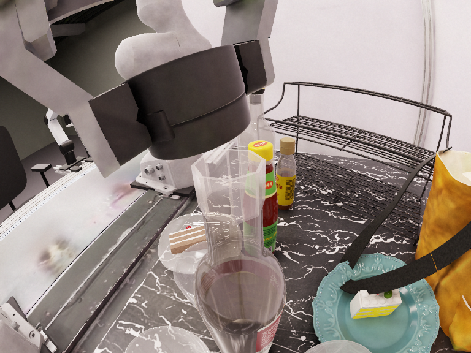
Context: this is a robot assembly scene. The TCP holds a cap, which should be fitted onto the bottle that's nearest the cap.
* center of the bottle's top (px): (228, 162)
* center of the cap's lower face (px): (199, 131)
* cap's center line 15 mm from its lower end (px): (183, 86)
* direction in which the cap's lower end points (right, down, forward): [0.24, 0.79, 0.57]
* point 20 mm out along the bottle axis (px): (224, 111)
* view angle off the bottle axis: 65.0°
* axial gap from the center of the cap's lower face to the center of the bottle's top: 17 mm
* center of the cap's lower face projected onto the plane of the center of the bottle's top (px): (205, 177)

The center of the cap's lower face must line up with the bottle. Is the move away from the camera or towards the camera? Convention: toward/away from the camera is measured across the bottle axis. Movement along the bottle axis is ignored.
away

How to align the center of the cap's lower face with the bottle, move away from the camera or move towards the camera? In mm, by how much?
10 mm away

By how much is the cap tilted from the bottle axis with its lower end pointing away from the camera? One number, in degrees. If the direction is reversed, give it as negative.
5.3

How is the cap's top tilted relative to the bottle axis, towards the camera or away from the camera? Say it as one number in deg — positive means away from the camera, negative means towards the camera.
-5.3

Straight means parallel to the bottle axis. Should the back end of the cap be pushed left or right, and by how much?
Right, 11.3°

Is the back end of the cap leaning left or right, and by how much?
Left, 11.3°
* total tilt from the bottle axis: 12.5°
